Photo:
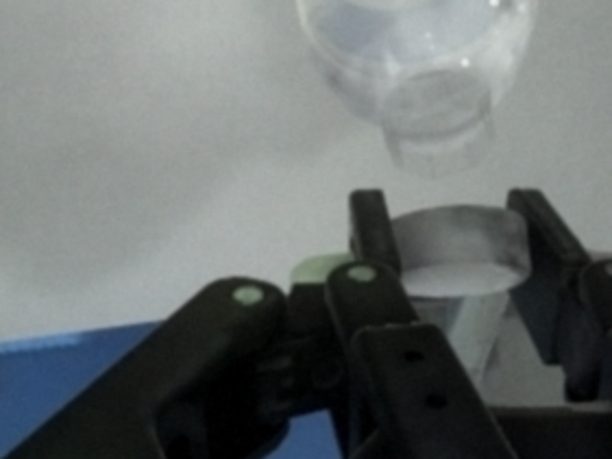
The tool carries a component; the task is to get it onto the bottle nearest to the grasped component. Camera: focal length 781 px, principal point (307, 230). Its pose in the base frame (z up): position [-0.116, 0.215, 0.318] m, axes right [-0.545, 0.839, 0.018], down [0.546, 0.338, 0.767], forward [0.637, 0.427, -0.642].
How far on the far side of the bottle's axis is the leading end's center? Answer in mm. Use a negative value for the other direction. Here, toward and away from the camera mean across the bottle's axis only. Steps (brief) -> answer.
Leading end at (451, 225), bottle at (440, 141)
Gap along the axis ≈ 20.2 mm
Pushed straight on, it lands at (438, 156)
Its miss has a component of 14.5 px away from the camera
Scale that way ≈ 3.23 px/mm
Offset = 14.5 / 3.23 = 4.5 mm
Final answer: 4.5

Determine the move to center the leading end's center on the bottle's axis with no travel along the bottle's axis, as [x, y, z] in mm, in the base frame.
[-3.8, -2.6, 0.0]

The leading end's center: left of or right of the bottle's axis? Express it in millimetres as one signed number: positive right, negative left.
-1.1

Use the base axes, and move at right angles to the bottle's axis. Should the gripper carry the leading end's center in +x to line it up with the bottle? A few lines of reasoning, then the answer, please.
Move right ≈ 1.1 mm, along [-0.74, 0.67, 0.00]
Move away from the camera ≈ -4.5 mm, along [0.67, 0.74, 0.00]
x: 1.1 × -0.74 + -4.5 × 0.67 = -3.8 mm
Final answer: no

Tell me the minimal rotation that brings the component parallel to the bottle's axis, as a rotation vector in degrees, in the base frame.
[13, -19, 0]

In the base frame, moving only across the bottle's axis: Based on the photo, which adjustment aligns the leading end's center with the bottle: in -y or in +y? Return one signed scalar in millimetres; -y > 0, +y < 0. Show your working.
Move right ≈ 1.1 mm, along [-0.74, 0.67, 0.00]
Move away from the camera ≈ -4.5 mm, along [0.67, 0.74, 0.00]
y: 1.1 × 0.67 + -4.5 × 0.74 = -2.6 mm
Final answer: 2.6

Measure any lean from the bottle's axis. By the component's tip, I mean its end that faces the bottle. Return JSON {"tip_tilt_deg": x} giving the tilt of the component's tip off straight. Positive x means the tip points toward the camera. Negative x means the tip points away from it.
{"tip_tilt_deg": 23}

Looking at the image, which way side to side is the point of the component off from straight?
Right

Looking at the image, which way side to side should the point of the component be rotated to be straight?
Left

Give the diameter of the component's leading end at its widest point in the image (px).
147

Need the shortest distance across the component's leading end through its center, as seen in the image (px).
41

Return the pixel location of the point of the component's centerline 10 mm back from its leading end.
(454, 273)

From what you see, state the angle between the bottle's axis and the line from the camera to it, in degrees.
45

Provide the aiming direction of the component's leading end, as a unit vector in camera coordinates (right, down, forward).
[-0.02, -0.96, 0.29]

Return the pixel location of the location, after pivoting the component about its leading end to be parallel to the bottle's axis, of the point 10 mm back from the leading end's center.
(457, 264)

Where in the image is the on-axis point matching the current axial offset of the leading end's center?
(453, 211)
